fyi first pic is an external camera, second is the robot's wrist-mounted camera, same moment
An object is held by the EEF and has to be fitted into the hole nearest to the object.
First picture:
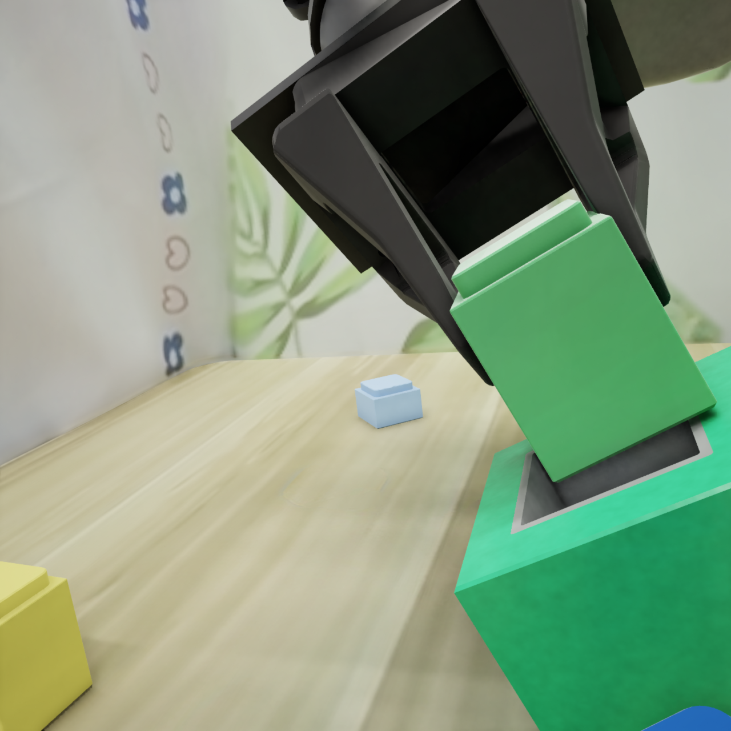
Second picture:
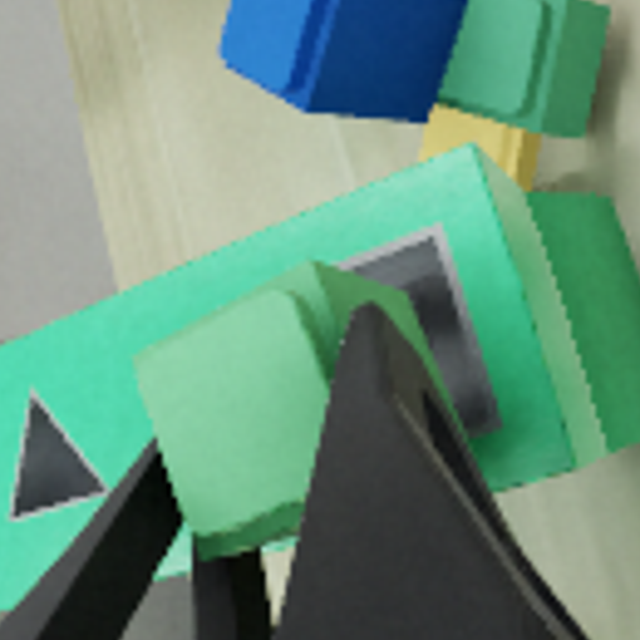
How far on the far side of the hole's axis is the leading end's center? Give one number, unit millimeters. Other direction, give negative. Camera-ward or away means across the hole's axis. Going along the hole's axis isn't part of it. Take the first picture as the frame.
+8.0
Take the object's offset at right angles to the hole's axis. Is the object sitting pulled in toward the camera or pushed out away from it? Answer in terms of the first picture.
Pushed out away from the camera, 8.0 mm.
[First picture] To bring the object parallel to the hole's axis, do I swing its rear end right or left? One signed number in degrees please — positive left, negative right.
-1
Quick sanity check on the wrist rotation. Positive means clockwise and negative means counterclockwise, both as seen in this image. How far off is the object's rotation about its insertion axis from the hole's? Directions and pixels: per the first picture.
-7°
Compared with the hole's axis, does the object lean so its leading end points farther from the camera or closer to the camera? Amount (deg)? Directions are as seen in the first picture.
0 degrees
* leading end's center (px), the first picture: (621, 420)
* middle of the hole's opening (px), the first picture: (603, 453)
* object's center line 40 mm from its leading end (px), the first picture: (520, 249)
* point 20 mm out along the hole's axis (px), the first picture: (552, 365)
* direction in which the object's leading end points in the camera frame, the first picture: [0.53, 0.84, 0.10]
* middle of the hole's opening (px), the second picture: (375, 357)
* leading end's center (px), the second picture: (361, 413)
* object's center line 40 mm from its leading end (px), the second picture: (248, 415)
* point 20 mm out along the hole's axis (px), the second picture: (327, 351)
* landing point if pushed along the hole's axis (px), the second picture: (364, 413)
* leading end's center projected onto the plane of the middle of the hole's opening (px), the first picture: (624, 426)
